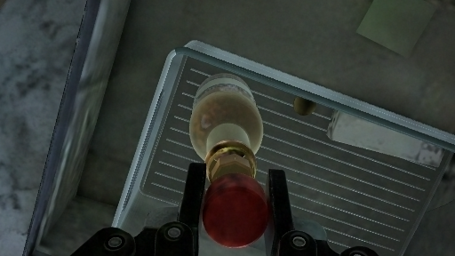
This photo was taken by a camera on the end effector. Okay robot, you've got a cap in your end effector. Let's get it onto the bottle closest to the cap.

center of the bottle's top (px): (232, 180)
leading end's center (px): (235, 202)
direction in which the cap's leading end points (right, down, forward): [-0.01, -0.27, 0.96]
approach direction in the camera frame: [-0.03, -0.26, 0.97]
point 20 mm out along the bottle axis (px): (234, 198)
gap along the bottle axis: 31.0 mm
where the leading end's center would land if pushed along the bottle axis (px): (232, 173)
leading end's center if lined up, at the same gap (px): (236, 210)
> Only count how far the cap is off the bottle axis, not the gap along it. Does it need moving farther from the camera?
Yes.
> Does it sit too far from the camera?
No.
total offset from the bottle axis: 3.4 mm
